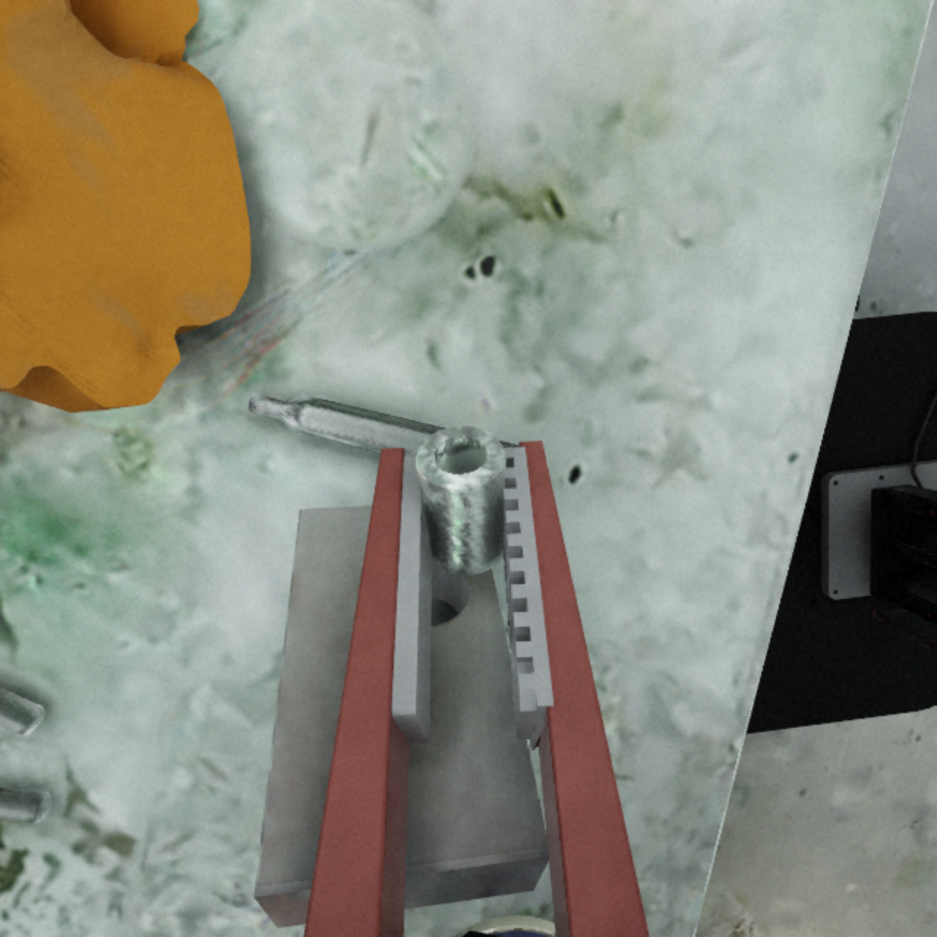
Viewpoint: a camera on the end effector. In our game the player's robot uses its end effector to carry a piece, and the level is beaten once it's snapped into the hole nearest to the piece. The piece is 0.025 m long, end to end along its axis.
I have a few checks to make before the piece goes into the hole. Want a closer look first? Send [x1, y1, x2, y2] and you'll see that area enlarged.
[230, 360, 590, 720]
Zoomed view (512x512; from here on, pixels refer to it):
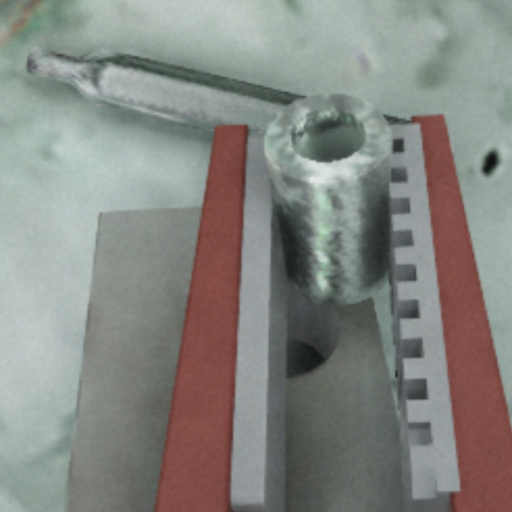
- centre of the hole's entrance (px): [274, 327]
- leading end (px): [338, 265]
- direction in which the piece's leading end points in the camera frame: [0.05, 0.66, 0.75]
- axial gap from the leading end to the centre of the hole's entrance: 12.6 mm
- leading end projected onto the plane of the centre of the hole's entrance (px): [333, 324]
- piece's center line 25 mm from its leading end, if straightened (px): [350, 116]

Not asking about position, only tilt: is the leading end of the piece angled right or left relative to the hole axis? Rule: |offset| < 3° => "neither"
right

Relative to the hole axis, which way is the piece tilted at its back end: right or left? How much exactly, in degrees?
left, 6°

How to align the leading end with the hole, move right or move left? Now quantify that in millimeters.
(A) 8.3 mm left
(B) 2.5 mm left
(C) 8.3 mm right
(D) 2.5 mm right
A

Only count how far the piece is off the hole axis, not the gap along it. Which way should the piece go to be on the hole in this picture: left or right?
left

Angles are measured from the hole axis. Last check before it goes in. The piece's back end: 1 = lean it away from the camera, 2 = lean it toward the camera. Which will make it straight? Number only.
1

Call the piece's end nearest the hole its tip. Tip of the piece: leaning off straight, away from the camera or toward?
Away
